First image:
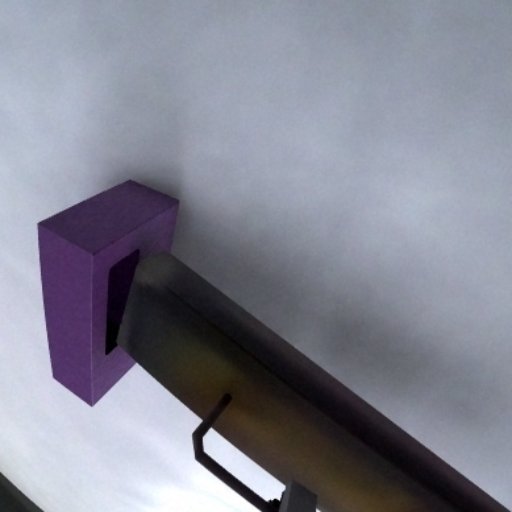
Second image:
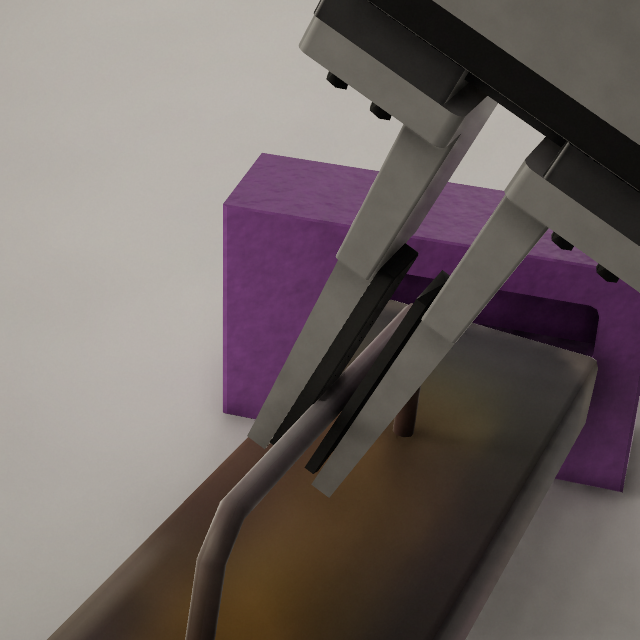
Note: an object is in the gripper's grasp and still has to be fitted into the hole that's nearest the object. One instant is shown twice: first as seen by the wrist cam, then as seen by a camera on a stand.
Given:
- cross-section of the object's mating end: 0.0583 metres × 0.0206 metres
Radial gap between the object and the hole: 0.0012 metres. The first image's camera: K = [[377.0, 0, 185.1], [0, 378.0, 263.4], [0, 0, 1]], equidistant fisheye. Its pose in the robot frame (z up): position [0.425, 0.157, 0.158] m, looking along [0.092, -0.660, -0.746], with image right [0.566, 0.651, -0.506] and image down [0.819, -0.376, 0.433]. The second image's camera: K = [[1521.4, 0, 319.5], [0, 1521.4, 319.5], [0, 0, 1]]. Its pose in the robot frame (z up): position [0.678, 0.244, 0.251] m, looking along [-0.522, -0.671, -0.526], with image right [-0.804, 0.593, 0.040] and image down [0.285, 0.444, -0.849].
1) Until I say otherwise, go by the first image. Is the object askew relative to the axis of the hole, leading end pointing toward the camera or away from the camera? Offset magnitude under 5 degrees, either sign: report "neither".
neither
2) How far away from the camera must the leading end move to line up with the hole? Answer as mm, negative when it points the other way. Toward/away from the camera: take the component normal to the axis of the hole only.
-2.1
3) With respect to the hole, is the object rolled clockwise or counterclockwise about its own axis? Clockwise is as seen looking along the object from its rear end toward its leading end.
clockwise
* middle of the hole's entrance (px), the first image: (121, 305)
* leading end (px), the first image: (137, 298)
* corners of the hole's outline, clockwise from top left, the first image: (109, 268), (140, 246), (130, 333), (105, 357)
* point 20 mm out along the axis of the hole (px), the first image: (153, 325)
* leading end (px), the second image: (484, 359)
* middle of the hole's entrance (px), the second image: (477, 325)
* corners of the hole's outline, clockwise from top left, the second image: (365, 266), (600, 307), (588, 383), (361, 342)
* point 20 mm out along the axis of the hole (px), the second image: (461, 365)
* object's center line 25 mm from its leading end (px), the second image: (454, 398)
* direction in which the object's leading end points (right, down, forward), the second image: [0.38, -0.36, 0.85]
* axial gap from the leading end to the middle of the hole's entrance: 4.9 mm
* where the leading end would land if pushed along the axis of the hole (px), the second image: (487, 350)
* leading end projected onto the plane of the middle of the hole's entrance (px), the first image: (130, 293)
